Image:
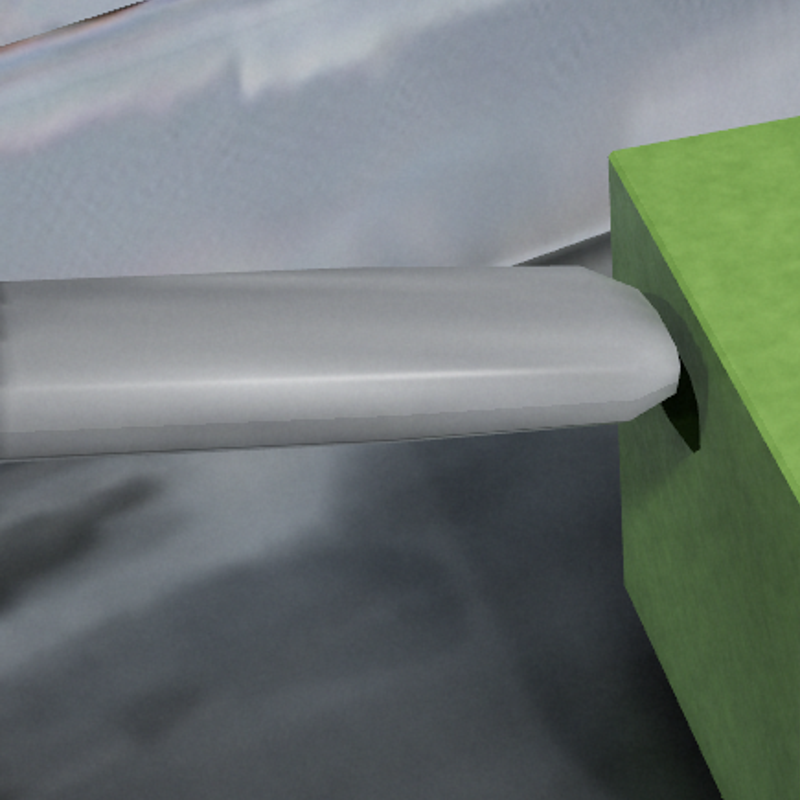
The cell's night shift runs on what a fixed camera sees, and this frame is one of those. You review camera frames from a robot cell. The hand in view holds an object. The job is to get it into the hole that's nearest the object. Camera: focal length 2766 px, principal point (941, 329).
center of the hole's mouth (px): (665, 371)
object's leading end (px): (663, 340)
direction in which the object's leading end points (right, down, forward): [0.90, -0.04, 0.44]
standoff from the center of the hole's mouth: 3.0 mm
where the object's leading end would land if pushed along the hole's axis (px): (695, 334)
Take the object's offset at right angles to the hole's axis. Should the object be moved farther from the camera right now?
Yes
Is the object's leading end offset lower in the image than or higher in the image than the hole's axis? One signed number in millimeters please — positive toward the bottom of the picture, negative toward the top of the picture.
-2.8
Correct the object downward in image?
Yes
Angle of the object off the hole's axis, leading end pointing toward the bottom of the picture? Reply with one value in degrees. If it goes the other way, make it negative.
9
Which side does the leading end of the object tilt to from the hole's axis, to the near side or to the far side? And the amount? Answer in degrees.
7° to the far side
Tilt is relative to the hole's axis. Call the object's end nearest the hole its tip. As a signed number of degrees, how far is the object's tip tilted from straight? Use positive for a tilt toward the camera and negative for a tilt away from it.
-7°
